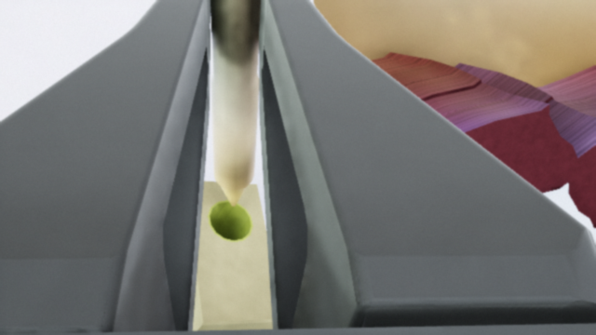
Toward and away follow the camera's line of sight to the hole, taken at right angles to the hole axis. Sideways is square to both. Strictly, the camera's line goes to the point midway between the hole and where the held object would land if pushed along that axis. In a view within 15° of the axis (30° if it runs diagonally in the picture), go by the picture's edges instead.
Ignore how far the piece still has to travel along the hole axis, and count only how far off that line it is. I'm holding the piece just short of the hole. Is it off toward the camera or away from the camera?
It's off away from the camera.
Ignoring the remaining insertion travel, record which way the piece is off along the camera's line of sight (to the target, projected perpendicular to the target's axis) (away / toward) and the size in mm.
Away, 3.8 mm
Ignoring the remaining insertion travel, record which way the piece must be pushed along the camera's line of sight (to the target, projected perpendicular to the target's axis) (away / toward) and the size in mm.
Toward, 3.8 mm
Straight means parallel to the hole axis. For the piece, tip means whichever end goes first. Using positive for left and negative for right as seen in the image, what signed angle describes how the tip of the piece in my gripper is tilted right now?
-18°
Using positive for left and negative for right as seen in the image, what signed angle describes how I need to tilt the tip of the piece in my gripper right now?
18°
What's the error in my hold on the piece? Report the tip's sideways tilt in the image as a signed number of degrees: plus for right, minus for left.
18°
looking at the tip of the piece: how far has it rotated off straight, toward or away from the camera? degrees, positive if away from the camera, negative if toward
+10°
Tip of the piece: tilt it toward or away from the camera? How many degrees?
Toward, 10°
